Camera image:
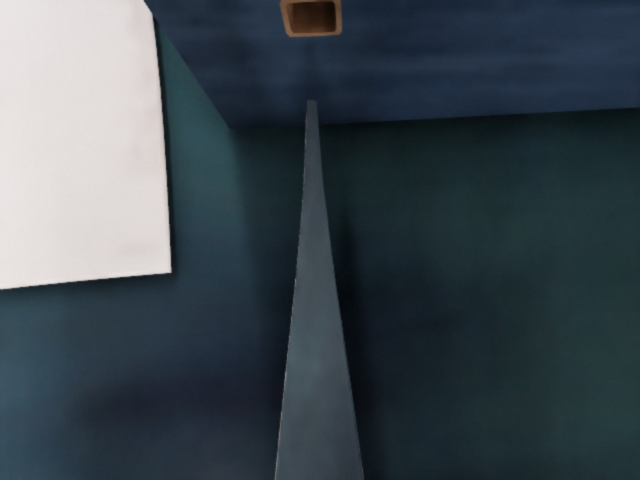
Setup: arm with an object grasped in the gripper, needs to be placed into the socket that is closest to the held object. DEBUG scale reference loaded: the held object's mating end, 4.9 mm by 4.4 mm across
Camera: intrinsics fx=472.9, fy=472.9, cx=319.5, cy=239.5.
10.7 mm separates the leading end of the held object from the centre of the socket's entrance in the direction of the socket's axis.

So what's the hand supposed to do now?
Swing the object's back end 5 degrees away from the viewer, pivoting on its leading end. Roll it 7 degrees anticlockwise, as seen from its back end. Then slide it straight in.
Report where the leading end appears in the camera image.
[311, 111]
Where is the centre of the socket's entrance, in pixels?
[312, 18]
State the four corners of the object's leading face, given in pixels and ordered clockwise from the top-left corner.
[306, 99], [317, 99], [315, 122], [305, 122]
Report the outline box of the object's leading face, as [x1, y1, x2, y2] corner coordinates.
[305, 99, 317, 122]
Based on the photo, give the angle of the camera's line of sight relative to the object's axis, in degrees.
61
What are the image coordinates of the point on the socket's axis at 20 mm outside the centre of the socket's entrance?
[317, 195]
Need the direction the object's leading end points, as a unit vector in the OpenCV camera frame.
[-0.02, -0.97, 0.24]
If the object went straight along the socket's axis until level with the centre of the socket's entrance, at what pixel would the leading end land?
[308, 19]
